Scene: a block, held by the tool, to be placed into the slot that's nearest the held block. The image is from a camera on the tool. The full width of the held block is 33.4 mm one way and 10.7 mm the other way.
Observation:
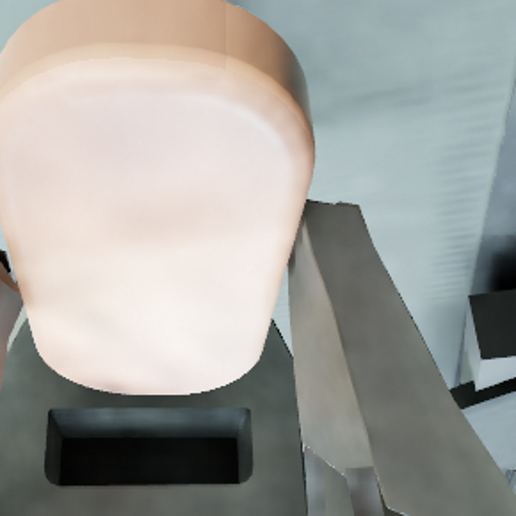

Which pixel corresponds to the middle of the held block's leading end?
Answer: [150, 369]
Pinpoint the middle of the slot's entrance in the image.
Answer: [150, 445]
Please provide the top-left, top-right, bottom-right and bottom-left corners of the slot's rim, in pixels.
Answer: [48, 408], [250, 407], [254, 483], [42, 486]
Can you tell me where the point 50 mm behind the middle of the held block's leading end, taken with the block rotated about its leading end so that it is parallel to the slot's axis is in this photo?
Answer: [151, 206]
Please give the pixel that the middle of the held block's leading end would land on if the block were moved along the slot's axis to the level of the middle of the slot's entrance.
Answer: [150, 391]
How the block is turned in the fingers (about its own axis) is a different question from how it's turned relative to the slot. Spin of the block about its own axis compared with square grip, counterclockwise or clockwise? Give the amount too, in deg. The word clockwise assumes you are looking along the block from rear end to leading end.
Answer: Clockwise, 1°
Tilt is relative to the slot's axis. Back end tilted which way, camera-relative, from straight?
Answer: Away from the camera.
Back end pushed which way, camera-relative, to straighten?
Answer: Toward the camera.
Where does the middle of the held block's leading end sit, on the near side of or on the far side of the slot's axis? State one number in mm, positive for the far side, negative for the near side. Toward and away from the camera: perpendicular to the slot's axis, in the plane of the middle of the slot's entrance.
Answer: +10
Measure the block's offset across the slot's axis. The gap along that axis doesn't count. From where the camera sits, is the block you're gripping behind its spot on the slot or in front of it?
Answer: Behind
